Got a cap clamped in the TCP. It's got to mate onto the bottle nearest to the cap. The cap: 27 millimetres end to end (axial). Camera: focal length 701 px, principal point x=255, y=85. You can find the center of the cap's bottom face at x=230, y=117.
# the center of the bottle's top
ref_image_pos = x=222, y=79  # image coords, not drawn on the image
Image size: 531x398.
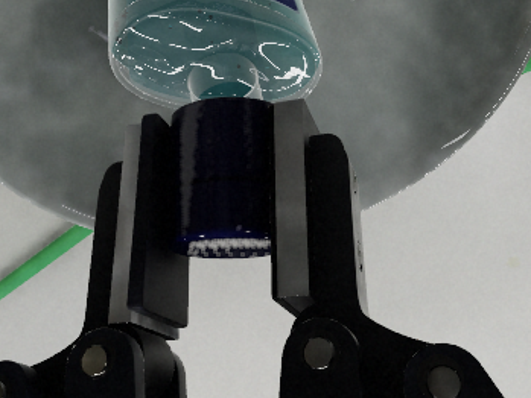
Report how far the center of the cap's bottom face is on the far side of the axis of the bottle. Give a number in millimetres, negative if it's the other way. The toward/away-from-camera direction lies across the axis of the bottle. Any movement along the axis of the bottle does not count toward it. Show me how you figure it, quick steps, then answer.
Leading end at x=230, y=117, bottle at x=222, y=79
Gap along the axis ≈ 14.4 mm
Pushed straight on, it lands at x=221, y=71
Its miss has a component of 8.0 px toward the camera
Scale that way ≈ 3.36 px/mm
Offset = 8.0 / 3.36 = 2.4 mm
Answer: -2.4
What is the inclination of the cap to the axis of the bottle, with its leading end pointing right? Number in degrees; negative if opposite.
9
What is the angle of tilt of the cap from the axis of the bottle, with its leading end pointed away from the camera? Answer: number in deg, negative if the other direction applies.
-24
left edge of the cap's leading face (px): x=171, y=119
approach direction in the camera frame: [-0.16, -0.67, 0.73]
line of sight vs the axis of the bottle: 42°
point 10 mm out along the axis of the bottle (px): x=228, y=111
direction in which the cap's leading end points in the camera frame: [-0.02, -0.92, 0.39]
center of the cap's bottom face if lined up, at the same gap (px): x=230, y=126
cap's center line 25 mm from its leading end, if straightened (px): x=248, y=216
